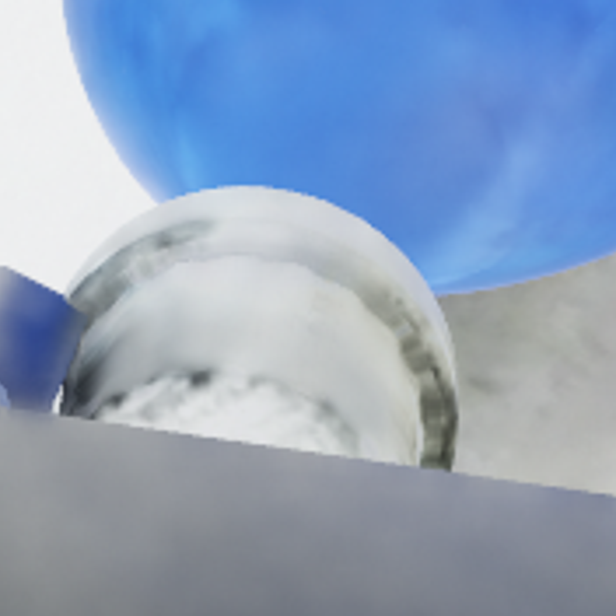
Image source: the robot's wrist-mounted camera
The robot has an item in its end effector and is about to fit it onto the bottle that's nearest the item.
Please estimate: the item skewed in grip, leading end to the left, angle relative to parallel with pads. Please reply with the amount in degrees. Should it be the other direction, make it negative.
-1
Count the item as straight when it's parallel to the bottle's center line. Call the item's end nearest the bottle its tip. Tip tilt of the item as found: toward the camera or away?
As found, the tip is tilted 20° away from the camera.
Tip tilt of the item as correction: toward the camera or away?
As correction, the tip should be tilted 20° toward the camera.
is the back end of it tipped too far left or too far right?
right
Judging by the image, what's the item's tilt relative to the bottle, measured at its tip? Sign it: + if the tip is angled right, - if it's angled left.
-4°
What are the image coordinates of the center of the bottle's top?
[390, 174]
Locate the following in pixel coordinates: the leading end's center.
[249, 385]
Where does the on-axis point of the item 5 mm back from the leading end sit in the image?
[243, 414]
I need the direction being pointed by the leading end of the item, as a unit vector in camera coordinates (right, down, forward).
[0.08, -0.40, 0.91]
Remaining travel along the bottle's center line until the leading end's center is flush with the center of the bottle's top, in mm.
25.1 mm
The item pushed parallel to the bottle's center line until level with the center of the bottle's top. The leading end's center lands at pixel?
[337, 161]
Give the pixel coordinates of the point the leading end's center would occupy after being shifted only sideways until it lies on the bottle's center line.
[307, 400]
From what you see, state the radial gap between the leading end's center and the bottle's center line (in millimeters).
3.7
